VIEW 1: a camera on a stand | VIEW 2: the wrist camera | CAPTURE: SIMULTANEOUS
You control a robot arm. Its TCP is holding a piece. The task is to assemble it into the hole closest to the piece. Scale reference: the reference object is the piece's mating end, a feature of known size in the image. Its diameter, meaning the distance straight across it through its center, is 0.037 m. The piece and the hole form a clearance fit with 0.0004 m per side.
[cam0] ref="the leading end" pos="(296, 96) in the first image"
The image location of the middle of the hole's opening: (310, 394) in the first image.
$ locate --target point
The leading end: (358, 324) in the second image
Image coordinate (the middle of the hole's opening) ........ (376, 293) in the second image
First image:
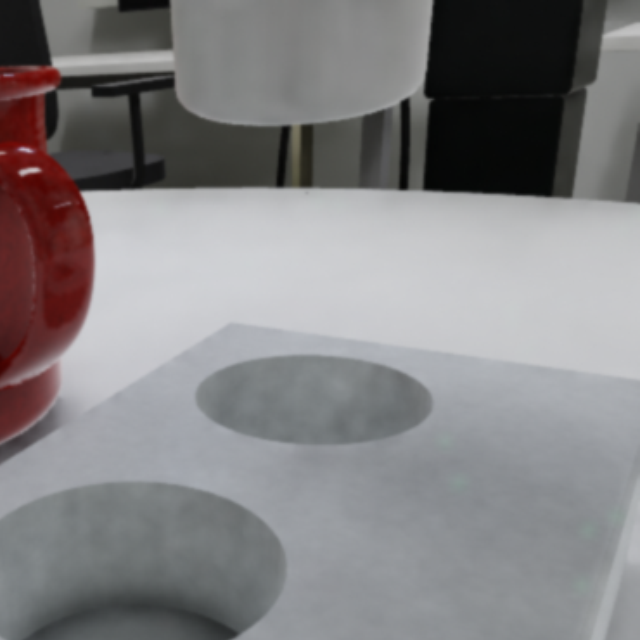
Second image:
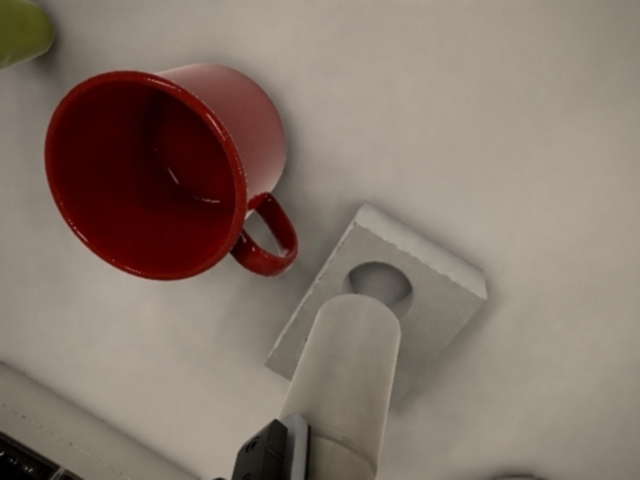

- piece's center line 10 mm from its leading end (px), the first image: (297, 26)
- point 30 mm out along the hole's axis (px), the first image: (317, 210)
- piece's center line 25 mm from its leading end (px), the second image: (346, 366)
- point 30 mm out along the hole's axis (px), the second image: (369, 325)
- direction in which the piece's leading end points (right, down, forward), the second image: [0.25, -0.54, 0.80]
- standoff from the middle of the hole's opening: 45.7 mm
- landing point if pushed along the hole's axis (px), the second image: (372, 275)
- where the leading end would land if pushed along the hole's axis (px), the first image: (288, 371)
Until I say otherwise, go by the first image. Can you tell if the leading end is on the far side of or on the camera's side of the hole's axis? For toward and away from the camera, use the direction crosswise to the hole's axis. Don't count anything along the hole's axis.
far side
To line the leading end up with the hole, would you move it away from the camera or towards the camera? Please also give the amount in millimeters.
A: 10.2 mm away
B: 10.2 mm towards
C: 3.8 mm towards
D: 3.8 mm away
B
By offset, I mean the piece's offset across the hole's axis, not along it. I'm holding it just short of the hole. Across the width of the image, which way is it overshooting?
To the left.
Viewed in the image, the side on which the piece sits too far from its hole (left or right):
Left
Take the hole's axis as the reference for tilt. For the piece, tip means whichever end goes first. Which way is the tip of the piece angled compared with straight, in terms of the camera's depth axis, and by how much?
Away from the camera, 9°
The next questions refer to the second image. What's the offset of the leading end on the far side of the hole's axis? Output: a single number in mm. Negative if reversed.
-9.9
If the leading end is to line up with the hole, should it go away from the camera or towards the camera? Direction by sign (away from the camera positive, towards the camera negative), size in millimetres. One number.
+9.9
